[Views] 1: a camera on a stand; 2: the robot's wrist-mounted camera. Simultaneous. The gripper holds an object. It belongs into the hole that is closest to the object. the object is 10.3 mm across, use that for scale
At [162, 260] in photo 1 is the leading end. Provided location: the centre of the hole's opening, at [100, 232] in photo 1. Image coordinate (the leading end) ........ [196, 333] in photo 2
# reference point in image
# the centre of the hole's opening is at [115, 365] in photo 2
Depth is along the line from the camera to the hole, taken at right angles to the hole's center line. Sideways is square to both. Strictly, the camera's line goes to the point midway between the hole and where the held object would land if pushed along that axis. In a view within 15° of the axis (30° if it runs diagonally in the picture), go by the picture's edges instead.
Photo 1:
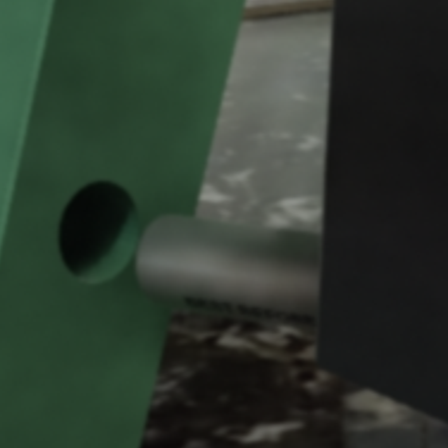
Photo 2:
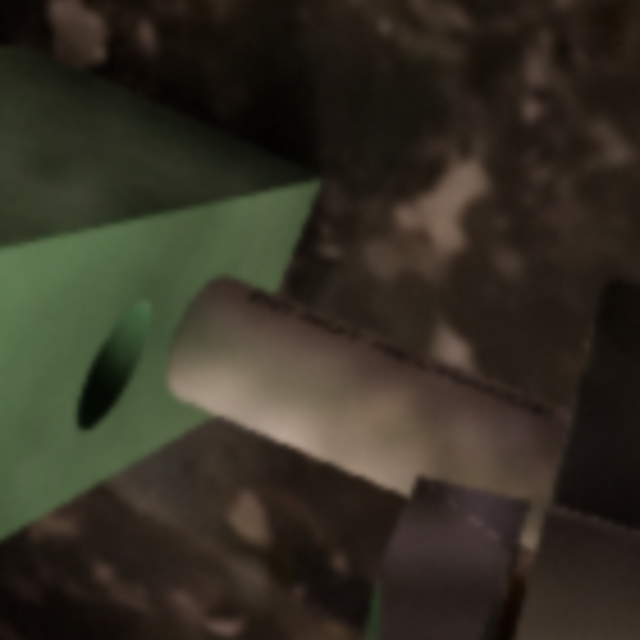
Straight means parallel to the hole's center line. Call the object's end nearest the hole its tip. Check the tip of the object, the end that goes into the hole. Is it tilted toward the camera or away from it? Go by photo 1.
Toward the camera
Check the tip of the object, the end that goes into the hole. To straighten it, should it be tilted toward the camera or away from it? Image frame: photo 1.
Away from it
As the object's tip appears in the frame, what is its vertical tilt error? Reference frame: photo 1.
Tip tilted down
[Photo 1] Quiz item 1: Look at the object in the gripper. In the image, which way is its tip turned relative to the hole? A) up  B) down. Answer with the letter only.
B
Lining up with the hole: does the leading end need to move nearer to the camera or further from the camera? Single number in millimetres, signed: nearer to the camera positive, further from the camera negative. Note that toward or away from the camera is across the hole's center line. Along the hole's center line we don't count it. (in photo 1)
5
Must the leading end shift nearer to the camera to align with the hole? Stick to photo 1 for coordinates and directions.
Yes
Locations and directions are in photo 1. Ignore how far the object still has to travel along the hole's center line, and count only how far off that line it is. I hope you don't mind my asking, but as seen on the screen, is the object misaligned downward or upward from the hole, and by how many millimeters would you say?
Downward, 1 mm
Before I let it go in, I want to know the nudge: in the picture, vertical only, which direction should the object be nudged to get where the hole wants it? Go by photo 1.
Up
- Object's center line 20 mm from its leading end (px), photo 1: [313, 282]
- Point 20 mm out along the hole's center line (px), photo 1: [235, 275]
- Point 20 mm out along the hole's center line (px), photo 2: [334, 472]
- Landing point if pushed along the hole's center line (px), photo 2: [143, 307]
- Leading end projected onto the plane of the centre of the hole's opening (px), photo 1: [130, 249]
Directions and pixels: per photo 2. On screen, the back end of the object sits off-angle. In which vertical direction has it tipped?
Up
